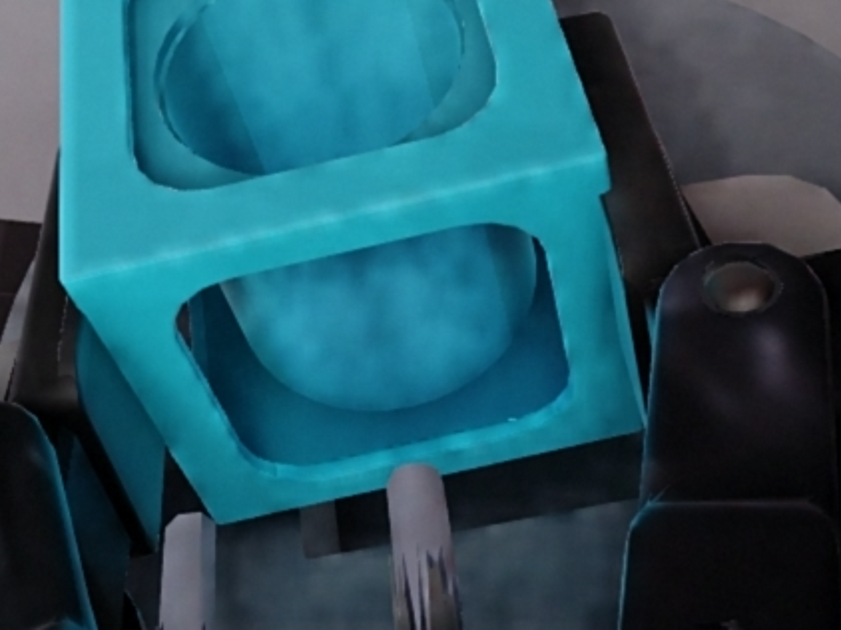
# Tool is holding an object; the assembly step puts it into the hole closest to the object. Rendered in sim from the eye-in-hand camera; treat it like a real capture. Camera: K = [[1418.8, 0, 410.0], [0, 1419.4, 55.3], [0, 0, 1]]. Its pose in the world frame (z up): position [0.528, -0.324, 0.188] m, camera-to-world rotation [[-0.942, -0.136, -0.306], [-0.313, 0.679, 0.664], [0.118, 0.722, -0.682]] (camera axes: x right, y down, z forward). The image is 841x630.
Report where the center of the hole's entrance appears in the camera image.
(482, 328)

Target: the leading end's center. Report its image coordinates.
(393, 300)

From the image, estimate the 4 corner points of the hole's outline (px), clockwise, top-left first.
(267, 208), (627, 127), (747, 476), (305, 573)

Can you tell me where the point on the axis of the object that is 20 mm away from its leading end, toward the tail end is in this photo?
(356, 192)

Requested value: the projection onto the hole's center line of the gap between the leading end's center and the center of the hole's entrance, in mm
6.1 mm

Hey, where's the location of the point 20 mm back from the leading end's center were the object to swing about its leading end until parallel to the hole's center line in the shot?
(361, 194)

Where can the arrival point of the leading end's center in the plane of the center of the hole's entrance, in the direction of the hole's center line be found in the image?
(402, 329)

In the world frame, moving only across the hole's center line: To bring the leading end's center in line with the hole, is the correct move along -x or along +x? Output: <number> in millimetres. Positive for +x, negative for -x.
-8.1

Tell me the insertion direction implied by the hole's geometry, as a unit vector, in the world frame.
[-0.46, 0.89, 0.00]

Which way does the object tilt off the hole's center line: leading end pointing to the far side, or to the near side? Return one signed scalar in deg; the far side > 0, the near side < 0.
-1.3

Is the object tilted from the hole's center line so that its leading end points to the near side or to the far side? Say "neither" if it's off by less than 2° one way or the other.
neither

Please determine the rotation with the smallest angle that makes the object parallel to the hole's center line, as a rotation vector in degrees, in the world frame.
[-1, -1, -1]

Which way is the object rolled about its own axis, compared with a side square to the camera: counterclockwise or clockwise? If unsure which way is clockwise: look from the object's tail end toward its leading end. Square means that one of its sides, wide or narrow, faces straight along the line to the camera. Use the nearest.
clockwise

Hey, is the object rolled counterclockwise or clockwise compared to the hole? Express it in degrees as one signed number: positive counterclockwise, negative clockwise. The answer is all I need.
+1.4

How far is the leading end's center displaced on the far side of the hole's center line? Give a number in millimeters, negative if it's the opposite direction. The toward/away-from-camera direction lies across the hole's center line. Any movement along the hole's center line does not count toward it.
+2.8

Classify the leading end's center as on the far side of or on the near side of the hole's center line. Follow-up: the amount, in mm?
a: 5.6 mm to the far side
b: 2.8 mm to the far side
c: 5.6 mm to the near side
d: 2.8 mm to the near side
b

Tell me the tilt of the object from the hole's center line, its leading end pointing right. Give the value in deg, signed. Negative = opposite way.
+1.3

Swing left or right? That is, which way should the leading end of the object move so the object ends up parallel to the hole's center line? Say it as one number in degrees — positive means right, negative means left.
-1.3

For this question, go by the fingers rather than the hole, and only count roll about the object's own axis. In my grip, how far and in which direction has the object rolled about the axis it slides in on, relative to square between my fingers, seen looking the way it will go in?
2.3° counterclockwise

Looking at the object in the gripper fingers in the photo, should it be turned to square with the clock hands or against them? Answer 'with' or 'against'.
with

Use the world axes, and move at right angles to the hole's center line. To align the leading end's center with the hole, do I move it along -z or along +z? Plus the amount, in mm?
+z, 1.9 mm
